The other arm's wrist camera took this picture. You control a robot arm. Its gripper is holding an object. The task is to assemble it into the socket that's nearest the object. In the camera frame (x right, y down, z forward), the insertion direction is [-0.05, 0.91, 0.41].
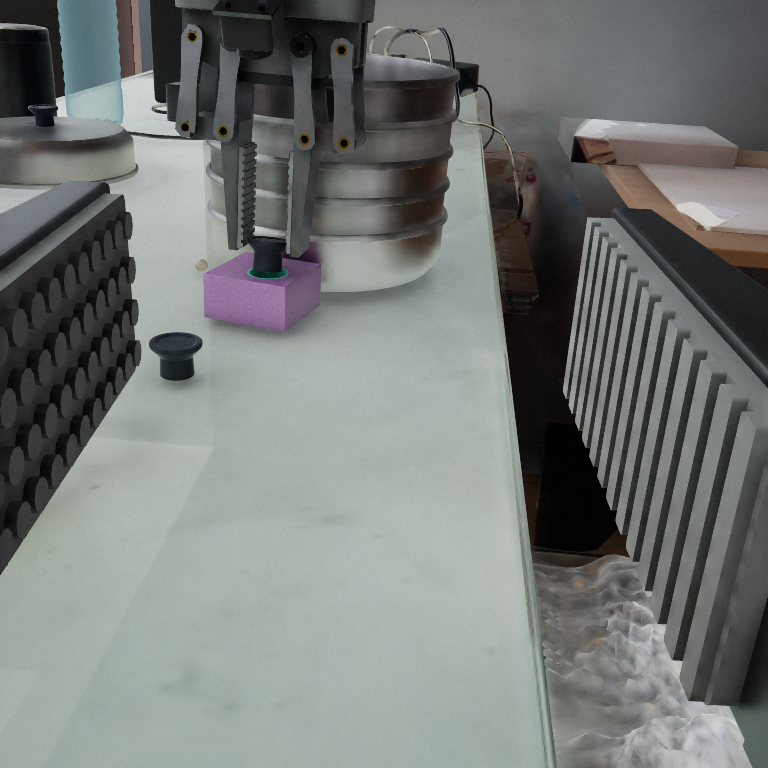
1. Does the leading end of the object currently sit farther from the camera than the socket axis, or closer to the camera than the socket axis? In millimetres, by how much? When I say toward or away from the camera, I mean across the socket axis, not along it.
1.6 mm closer

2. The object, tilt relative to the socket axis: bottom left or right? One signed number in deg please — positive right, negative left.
-3.8

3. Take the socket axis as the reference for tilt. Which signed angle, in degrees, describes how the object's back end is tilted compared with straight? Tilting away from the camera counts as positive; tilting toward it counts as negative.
+8.4°
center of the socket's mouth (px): [268, 272]
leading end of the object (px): [267, 270]
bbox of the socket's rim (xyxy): [249, 267, 286, 278]
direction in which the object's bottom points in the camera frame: [-0.10, 0.96, 0.27]
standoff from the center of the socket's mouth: 2.0 mm
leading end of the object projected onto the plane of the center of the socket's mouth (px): [267, 273]
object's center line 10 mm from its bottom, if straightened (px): [267, 252]
